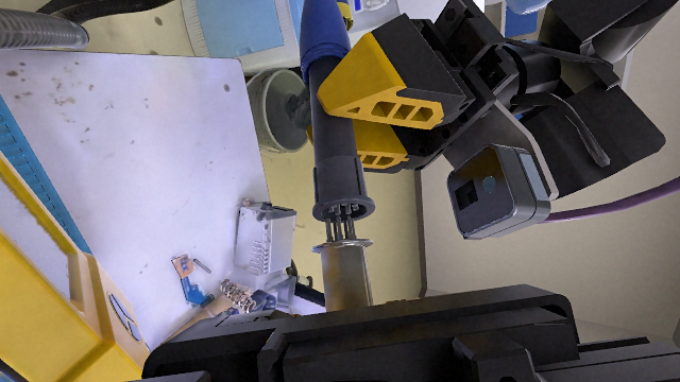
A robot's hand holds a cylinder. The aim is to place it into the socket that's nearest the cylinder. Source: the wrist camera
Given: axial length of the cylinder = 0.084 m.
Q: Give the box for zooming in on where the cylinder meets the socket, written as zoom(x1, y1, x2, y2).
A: zoom(270, 190, 420, 340)
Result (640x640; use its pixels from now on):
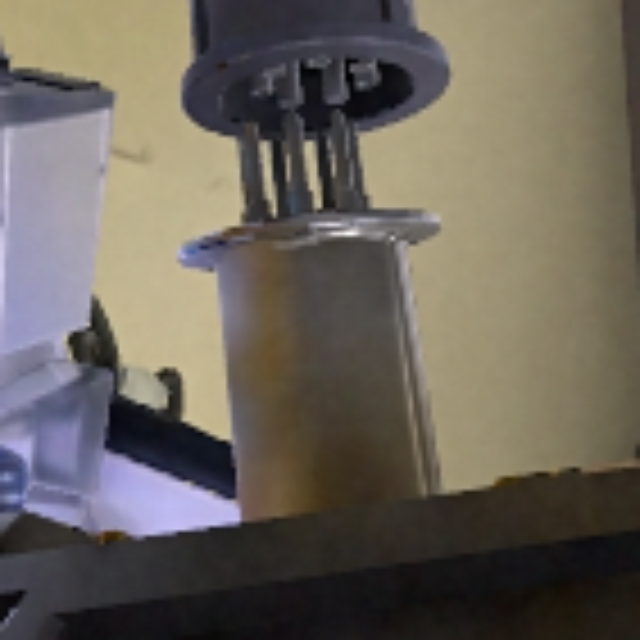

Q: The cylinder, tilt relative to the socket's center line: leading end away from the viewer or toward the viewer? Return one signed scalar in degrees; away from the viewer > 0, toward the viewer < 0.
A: -6

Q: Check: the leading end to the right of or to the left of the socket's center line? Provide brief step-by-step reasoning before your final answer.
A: Leading end at (295, 124), socket at (317, 96)
Gap along the axis ≈ 1.7 mm
Pushed straight in, it lands at (293, 110)
Its miss has a component of 24.7 px to the left
Scale that way ≈ 8.92 px/mm
Offset = 24.7 / 8.92 = 2.8 mm
Answer: Left

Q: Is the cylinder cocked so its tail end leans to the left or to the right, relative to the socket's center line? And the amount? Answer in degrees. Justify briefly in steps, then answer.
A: Leading end at (295, 124)
30 mm back along its center line: (329, 402)
If it were straight, that would be at (322, 400)
The difference has a component of 5.8 px to the right
At about 9.66 px/mm, that's 5.8 / 9.66 = 0.6 mm
Its tail end leans asin(0.6 / 30) = 1° that way, so its leading end points to the left
Answer: 1° right

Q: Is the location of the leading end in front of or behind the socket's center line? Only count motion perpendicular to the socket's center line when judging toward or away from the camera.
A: Behind

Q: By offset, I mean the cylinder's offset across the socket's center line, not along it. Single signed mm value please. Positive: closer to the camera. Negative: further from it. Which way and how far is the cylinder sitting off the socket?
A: -3.6
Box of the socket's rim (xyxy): [221, 58, 412, 130]
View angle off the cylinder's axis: 76°
